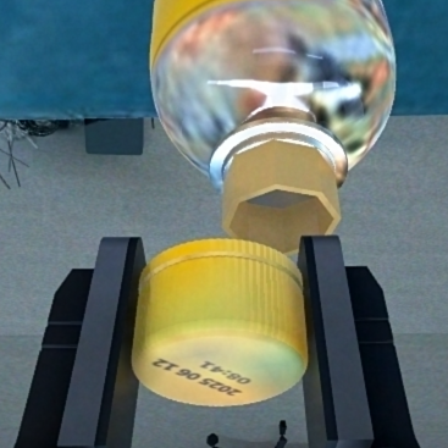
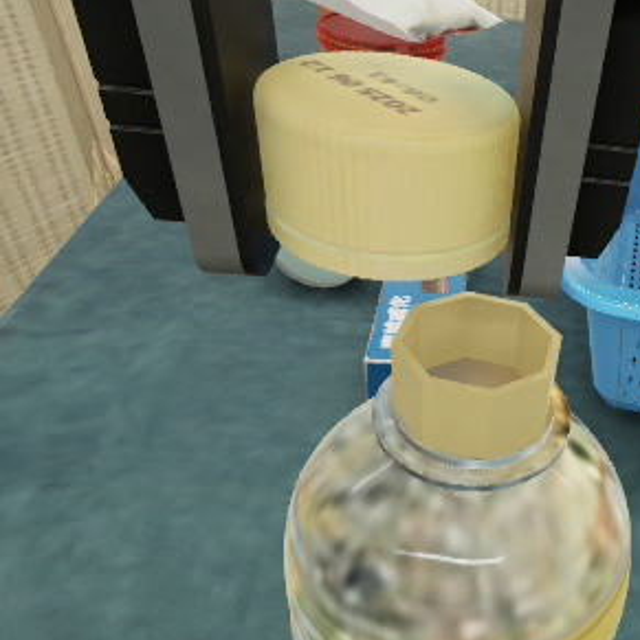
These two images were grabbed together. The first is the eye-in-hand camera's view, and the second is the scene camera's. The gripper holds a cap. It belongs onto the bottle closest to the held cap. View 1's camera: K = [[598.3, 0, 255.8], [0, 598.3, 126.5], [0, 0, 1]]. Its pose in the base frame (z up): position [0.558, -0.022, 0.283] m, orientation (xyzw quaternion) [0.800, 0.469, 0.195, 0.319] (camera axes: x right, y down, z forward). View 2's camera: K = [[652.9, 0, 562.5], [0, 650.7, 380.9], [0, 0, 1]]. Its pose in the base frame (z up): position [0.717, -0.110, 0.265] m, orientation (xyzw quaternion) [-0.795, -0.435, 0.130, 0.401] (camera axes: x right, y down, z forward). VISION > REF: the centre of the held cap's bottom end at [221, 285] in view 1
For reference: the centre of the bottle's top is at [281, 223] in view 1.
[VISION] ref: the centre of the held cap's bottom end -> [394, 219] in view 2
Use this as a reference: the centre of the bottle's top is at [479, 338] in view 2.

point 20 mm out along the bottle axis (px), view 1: [285, 308]
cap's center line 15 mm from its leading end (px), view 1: [220, 363]
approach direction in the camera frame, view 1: [-0.01, -0.69, 0.72]
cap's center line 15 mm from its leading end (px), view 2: [393, 103]
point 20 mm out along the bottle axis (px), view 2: [488, 216]
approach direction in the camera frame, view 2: [-0.14, 0.75, 0.64]
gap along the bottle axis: 17 mm
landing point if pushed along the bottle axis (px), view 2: [397, 322]
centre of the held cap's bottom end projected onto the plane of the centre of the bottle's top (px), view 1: [224, 214]
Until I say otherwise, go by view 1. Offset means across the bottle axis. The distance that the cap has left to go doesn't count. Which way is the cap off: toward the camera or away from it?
Toward the camera, 3 mm.
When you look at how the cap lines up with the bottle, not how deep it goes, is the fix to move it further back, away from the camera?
Yes
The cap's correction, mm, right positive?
12 mm
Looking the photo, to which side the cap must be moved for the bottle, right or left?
Right
